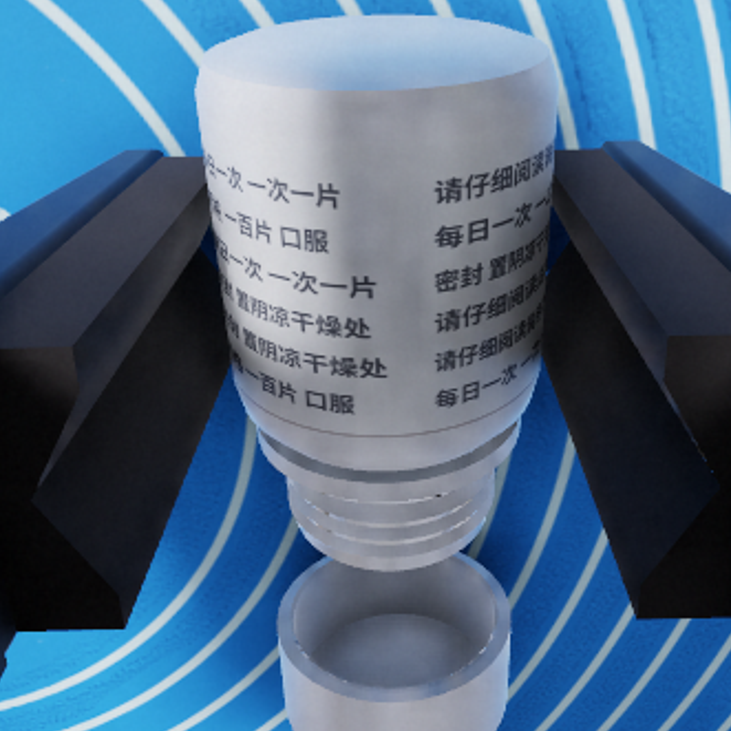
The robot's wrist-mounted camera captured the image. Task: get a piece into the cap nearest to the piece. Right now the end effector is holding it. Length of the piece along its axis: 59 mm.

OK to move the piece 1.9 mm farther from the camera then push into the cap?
Not yet. That move goes the wrong way. Swing the piece's rear end 5° farther from the camera, pivoting on its leading end. Move the piece 1.9 mm closer to the camera. Then push it straight in.
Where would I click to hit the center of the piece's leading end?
(392, 504)
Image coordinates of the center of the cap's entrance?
(394, 609)
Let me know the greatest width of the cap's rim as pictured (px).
203 px
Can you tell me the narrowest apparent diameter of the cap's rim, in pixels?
139 px
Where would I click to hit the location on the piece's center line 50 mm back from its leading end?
(379, 127)
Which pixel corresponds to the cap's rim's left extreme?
(292, 612)
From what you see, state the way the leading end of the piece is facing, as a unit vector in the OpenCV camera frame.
[0.02, 0.87, 0.49]
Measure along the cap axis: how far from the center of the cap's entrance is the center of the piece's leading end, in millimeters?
15.8 mm
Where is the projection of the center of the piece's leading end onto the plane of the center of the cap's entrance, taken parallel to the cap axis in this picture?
(394, 599)
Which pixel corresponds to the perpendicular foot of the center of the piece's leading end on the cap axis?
(391, 512)
